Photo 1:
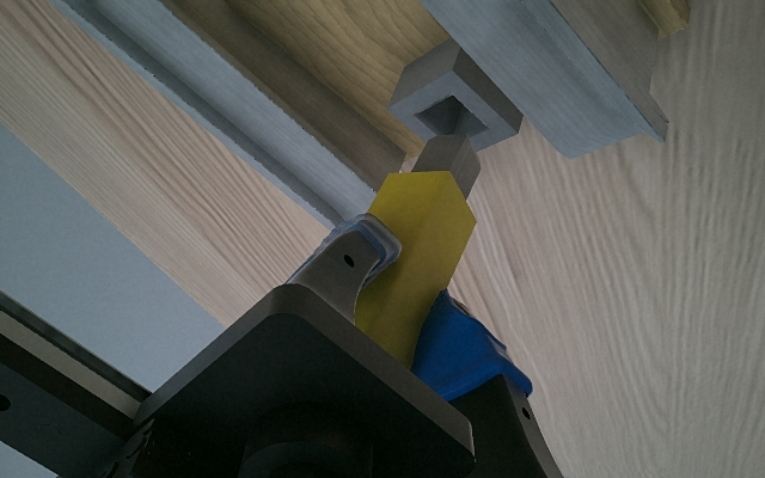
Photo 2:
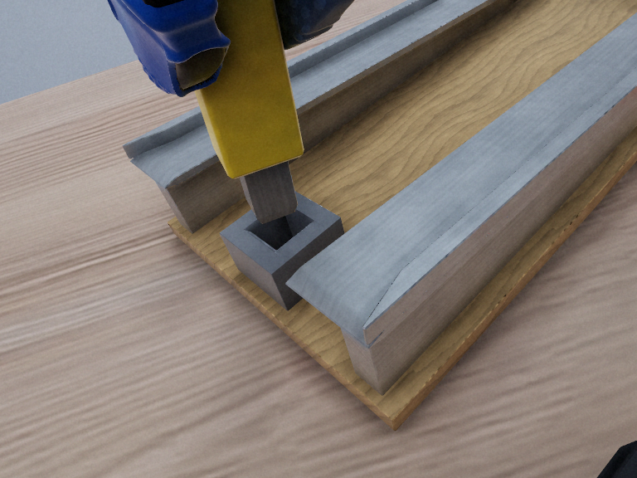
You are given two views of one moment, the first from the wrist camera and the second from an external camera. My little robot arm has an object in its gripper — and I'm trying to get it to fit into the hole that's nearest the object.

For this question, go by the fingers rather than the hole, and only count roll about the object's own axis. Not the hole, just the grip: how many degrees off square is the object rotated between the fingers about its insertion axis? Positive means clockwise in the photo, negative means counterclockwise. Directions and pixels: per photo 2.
22°
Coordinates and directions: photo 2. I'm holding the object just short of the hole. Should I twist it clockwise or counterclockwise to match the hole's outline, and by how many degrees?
Counterclockwise, 19 degrees.
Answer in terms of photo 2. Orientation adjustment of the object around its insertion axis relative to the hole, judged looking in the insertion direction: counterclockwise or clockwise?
counterclockwise
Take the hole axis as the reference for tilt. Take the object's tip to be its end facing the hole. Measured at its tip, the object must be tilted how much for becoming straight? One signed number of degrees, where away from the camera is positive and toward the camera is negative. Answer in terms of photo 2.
+5°
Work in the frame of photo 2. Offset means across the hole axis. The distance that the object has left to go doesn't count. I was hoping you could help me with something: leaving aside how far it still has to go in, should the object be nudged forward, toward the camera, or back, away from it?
back
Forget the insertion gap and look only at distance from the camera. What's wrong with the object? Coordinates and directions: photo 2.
Too close to the camera.
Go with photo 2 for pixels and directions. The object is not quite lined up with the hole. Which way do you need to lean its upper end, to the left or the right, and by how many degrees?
To the left, 5°
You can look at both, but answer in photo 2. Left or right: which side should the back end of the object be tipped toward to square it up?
Left
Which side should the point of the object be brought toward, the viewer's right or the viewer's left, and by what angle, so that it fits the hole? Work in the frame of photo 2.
The viewer's right, 5°
